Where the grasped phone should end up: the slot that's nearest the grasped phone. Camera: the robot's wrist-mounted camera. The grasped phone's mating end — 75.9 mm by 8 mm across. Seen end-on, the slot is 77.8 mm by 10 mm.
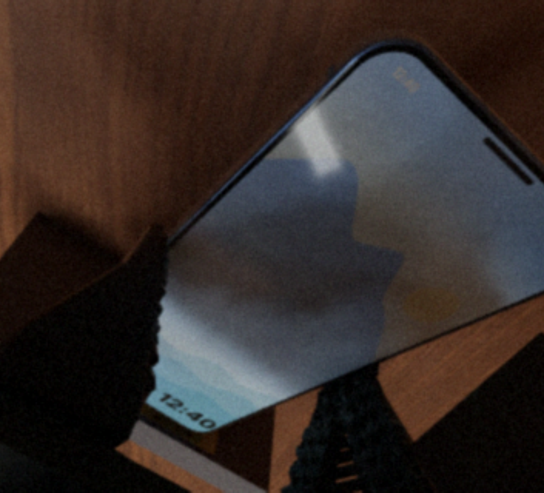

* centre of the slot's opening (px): [134, 395]
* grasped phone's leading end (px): [134, 388]
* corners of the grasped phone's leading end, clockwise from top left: [73, 342], [196, 417], [192, 433], [65, 357]
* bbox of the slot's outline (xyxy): [55, 343, 204, 444]
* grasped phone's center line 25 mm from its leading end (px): [165, 369]
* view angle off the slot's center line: 34°
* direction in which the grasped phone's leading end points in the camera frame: [-0.56, 0.53, 0.64]
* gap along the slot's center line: 7 mm
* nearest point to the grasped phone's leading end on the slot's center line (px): [142, 390]
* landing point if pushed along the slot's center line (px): [126, 394]

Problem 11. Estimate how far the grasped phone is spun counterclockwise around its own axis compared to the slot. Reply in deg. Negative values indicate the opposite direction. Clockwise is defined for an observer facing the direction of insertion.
-1

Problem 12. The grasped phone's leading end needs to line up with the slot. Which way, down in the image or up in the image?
down

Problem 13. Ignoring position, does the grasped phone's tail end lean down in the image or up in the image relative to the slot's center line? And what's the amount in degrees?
0°

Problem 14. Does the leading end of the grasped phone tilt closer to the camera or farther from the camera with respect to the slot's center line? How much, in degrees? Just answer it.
0°

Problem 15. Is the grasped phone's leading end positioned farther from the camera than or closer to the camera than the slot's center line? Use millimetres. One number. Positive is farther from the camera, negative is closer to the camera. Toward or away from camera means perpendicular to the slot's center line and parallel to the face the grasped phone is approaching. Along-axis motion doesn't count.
-3

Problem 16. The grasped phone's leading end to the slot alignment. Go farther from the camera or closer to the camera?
farther
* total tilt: 0°
